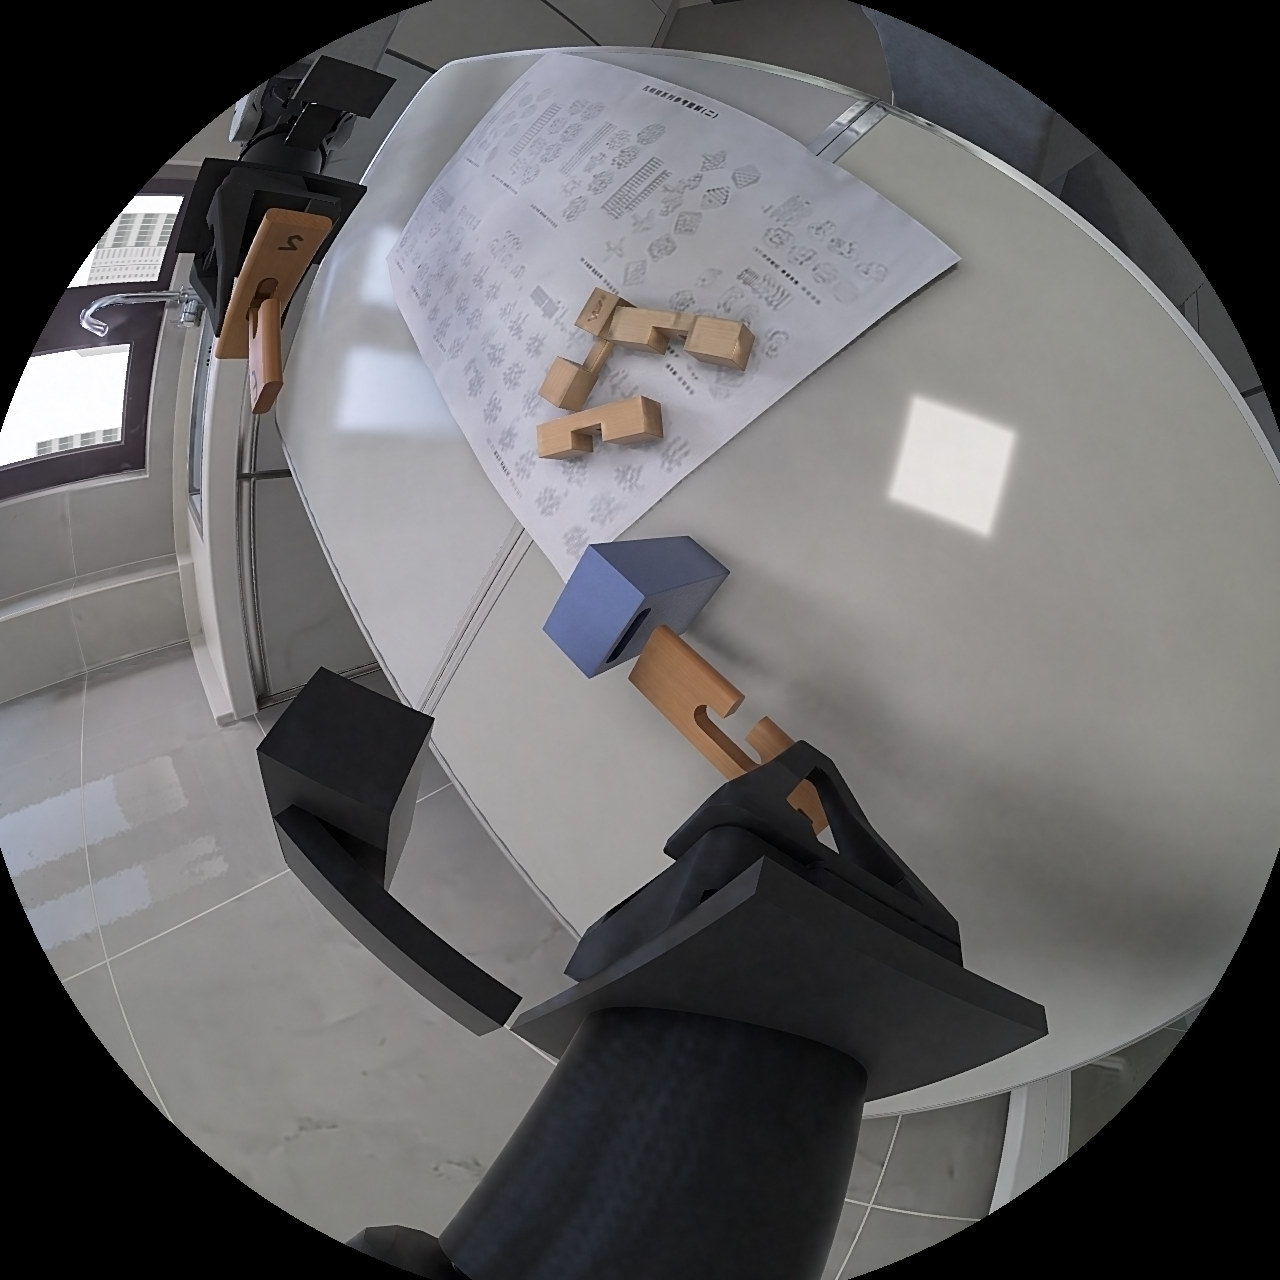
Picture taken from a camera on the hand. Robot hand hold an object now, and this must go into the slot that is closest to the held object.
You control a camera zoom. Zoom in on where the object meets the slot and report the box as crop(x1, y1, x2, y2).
crop(540, 530, 850, 840)
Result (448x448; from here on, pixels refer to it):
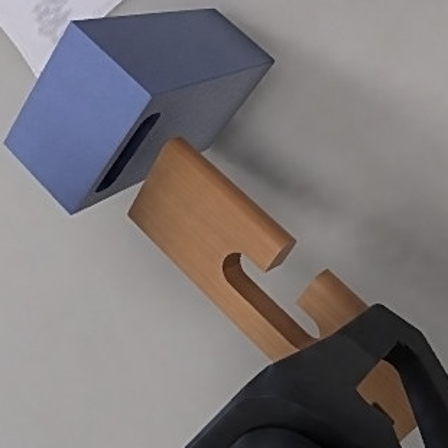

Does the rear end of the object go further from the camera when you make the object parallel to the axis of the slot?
yes

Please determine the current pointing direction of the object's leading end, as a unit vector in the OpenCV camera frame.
[-0.64, -0.61, 0.46]

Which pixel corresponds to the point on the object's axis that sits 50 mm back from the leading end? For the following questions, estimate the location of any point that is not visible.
[289, 307]

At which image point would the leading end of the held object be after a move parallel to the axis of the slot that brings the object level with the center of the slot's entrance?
[134, 158]

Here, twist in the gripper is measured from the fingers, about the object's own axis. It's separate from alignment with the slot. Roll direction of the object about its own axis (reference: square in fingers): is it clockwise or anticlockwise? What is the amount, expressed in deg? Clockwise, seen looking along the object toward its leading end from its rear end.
anticlockwise, 1°

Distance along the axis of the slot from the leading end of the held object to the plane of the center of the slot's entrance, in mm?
7.9 mm

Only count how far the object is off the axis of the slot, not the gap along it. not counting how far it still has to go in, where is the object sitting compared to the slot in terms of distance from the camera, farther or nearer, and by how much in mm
farther, 8.2 mm

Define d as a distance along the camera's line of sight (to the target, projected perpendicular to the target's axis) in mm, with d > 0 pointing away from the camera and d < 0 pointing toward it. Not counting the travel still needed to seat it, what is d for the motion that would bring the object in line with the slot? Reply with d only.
-8.2

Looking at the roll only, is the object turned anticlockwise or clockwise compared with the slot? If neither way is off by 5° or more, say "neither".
neither

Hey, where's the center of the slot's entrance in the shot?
[127, 153]

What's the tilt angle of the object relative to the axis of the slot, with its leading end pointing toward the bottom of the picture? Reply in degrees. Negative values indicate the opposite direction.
+1

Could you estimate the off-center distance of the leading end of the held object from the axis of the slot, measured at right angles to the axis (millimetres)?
8.2 mm
